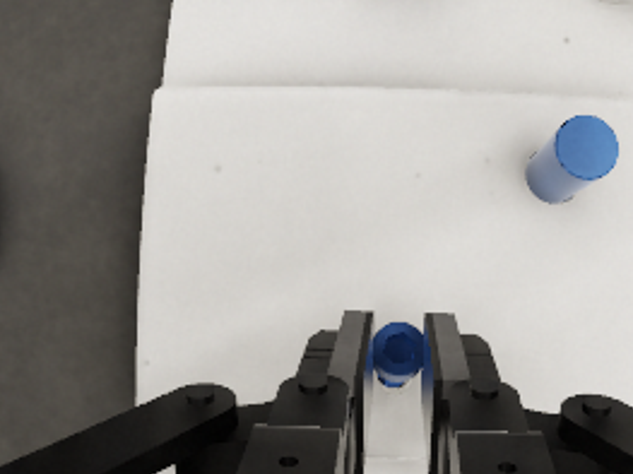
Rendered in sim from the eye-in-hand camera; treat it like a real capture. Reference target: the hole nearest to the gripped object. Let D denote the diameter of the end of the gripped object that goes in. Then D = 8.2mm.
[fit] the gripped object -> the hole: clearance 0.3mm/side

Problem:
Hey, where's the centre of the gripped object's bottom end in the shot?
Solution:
(392, 373)

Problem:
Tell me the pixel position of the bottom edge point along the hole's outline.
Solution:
(395, 394)

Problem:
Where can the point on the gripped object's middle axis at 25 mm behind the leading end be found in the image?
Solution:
(398, 353)

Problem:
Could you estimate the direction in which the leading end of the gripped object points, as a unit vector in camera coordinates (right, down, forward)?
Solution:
[-0.06, 0.39, 0.92]

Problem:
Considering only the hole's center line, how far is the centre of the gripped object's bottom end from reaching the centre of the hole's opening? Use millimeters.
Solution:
Can't tell exactly from nearly end-on: probably 1 to 21 mm. A side view would settle it.

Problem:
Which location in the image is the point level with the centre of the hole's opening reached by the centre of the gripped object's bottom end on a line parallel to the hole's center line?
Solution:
(392, 369)

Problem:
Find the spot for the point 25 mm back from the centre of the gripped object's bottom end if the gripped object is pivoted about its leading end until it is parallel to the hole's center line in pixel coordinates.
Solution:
(391, 384)

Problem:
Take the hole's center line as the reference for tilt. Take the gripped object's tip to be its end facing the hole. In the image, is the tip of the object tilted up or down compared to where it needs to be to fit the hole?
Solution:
down

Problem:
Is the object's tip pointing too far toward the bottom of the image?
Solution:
Yes

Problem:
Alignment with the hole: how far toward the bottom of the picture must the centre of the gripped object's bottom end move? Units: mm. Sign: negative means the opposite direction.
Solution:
2.6

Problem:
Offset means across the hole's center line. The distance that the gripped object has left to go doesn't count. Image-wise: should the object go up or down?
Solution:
Down

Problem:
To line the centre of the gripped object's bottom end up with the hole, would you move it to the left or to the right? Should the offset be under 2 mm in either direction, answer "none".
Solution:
none

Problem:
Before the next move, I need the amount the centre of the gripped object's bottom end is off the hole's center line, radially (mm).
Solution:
2.7 mm
